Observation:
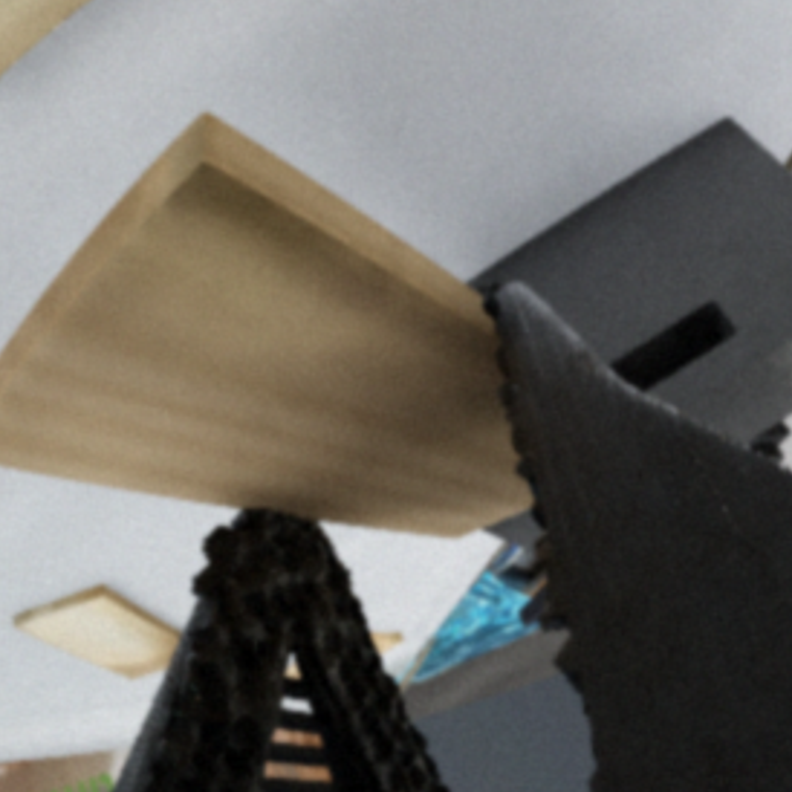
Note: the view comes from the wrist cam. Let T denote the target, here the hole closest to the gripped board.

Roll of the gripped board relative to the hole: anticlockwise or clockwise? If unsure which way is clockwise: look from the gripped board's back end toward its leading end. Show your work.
Across its leading end, its midline runs from [544, 471] to [553, 499]
Matched to the hole, that would run from [542, 472] to [555, 497]
So it's rolled about 10° clockwise
Answer: clockwise
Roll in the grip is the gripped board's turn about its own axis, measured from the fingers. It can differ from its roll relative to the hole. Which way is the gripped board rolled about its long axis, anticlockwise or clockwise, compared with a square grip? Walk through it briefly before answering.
Across its leading end, its midline runs from [544, 471] to [553, 499]
Square in the fingers, that would run from [541, 472] to [555, 497]
So it's rolled about 11° clockwise
Answer: clockwise
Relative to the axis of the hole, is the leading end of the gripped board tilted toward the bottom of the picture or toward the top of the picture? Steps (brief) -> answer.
Leading end at [548, 485]
50 mm back along its center line: [389, 434]
If it were straight, that would be at [416, 388]
The difference has a component of 39.5 px toward the bottom of the picture
At about 6.95 px/mm, that's 39.5 / 6.95 = 5.7 mm
Its back end leans asin(5.7 / 50) = 7° that way, so its leading end points toward the top of the picture
Answer: up
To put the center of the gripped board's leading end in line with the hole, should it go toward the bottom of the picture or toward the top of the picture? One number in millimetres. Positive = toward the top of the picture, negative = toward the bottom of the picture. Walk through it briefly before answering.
Leading end at [548, 485], hole at [626, 378]
Gap along the axis ≈ 9.5 mm
Pushed straight in, it lands at [564, 496]
Its miss has a component of 107.1 px toward the bottom of the picture
Scale that way ≈ 4.43 px/mm
Offset = 107.1 / 4.43 = 24.2 mm
Answer: 24.2
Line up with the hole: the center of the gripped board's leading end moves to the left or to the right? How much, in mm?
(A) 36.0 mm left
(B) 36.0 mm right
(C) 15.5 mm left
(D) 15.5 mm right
D
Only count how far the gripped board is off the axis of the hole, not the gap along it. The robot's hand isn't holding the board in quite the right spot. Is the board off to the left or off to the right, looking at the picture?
It's off to the left.
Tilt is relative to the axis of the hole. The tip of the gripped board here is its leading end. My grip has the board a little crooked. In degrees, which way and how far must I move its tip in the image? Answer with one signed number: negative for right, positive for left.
5°
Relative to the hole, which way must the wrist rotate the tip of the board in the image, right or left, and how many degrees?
Left, 5 degrees
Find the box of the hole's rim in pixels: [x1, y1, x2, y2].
[517, 299, 738, 459]
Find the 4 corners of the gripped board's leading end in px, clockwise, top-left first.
[448, 514], [652, 421], [663, 449], [455, 540]
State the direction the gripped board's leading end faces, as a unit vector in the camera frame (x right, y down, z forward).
[0.52, 0.20, 0.83]
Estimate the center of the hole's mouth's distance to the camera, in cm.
14.3 cm
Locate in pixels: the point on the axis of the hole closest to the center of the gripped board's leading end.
[614, 359]
